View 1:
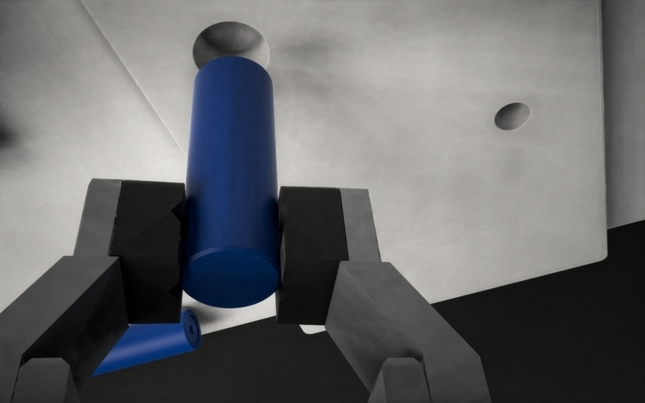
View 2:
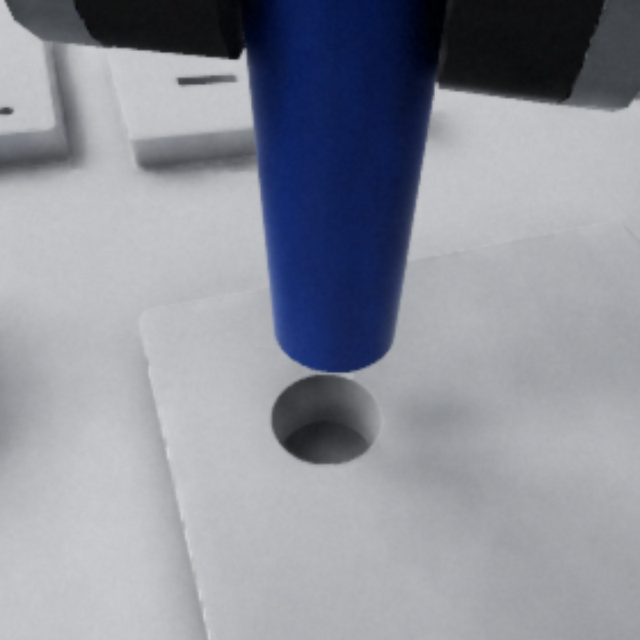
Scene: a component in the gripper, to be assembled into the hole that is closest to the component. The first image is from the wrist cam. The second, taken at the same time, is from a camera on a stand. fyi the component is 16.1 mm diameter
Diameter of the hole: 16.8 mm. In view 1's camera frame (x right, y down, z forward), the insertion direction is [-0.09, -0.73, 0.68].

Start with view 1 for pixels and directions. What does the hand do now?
Shift the component 0.5 mm to the left and 3.3 mm away from the viewer. Then slide it straight in.
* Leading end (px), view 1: [233, 87]
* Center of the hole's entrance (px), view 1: [231, 54]
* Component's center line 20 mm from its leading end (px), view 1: [232, 154]
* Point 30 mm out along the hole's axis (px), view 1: [230, 145]
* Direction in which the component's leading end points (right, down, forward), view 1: [-0.08, -0.73, 0.68]
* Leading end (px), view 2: [335, 328]
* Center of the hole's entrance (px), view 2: [327, 416]
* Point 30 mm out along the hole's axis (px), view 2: [332, 261]
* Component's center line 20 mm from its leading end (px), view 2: [339, 194]
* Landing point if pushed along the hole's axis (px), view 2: [332, 400]
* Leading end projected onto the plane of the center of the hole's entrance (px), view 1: [233, 42]
